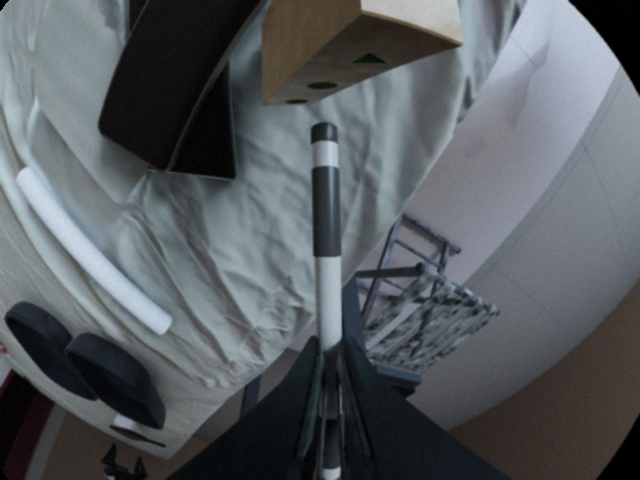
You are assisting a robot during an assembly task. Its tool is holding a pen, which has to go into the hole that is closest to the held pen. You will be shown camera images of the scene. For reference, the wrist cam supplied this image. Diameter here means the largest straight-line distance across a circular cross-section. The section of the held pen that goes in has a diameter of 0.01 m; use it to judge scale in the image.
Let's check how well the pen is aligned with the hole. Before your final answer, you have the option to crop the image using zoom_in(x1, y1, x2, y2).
zoom_in(220, 40, 390, 210)
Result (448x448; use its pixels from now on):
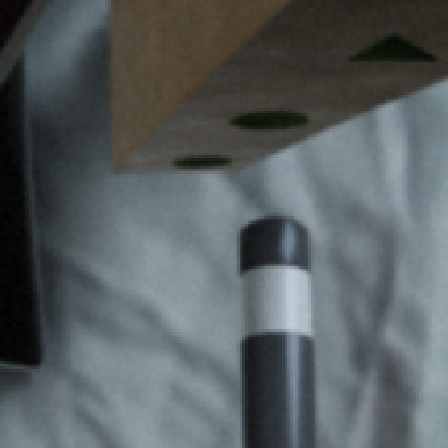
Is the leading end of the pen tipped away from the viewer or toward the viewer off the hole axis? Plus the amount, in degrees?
19° away
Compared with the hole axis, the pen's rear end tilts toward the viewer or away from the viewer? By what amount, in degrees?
19° toward
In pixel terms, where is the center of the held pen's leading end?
(273, 228)
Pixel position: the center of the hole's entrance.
(269, 120)
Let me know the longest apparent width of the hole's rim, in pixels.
82
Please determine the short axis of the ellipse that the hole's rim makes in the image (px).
18
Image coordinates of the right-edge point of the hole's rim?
(311, 120)
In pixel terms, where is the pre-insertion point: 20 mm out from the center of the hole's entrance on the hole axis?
(274, 259)
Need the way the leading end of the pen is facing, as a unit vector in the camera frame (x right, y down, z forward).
[-0.02, -1.00, -0.01]
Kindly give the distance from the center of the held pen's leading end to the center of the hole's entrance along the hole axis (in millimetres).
15.5
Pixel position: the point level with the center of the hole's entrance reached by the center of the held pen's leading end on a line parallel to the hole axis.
(270, 121)
